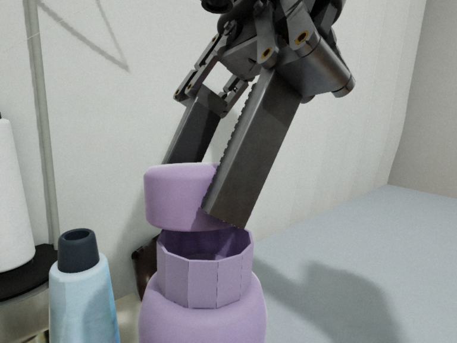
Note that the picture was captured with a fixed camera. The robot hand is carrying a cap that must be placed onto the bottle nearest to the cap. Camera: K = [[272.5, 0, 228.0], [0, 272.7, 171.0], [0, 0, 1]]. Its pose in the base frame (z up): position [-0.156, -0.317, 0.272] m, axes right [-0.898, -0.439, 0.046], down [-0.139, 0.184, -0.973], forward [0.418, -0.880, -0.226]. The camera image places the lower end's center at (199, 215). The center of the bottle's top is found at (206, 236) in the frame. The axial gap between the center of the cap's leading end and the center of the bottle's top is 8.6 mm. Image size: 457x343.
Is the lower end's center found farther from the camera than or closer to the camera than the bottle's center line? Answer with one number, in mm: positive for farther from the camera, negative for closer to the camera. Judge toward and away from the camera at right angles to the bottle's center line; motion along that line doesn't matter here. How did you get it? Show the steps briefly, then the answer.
Lower end at (199, 215), bottle at (206, 236)
Gap along the axis ≈ 8.6 mm
Pushed straight on, it lands at (199, 230)
Its miss has a component of 6.0 px farther from the camera
Scale that way ≈ 0.84 px/mm
Offset = 6.0 / 0.84 = 7.1 mm
Answer: +7.1

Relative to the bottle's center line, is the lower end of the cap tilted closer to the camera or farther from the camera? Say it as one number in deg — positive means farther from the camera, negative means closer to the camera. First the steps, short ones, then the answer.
Lower end at (199, 215)
20 mm back along its center line: (198, 178)
If it were straight, that would be at (200, 179)
The difference has a component of 1.3 px farther from the camera
At about 0.49 px/mm, that's 1.3 / 0.49 = 2.7 mm
Its top leans asin(2.7 / 20) = 8° that way, so its lower end points closer to the camera
Answer: -8

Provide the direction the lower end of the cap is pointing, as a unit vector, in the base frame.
[-0.11, 0.09, -0.99]

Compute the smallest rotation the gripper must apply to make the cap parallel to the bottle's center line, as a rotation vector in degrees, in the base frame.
[-5, -6, 0]

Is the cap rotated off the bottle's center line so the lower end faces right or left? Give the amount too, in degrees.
3° right

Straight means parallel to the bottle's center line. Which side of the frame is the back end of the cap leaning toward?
Left

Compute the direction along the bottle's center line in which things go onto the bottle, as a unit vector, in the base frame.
[0.00, 0.00, -1.00]

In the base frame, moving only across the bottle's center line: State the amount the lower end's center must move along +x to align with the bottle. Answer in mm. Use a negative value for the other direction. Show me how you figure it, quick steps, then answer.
Move right ≈ 3.6 mm, along [-0.86, -0.51, 0.00]
Move farther from the camera ≈ -7.1 mm, along [0.51, -0.86, 0.00]
x: 3.6 × -0.86 + -7.1 × 0.51 = -6.7 mm
Answer: -6.7

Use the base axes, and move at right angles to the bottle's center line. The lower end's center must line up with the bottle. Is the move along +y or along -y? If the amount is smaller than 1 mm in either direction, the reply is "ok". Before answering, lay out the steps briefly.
Move right ≈ 3.6 mm, along [-0.86, -0.51, 0.00]
Move farther from the camera ≈ -7.1 mm, along [0.51, -0.86, 0.00]
y: 3.6 × -0.51 + -7.1 × -0.86 = 4.3 mm
Answer: +y

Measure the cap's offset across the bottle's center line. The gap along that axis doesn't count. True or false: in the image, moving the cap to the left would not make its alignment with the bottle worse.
False
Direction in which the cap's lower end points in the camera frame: [0.02, 0.99, 0.10]
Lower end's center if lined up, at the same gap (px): (206, 220)
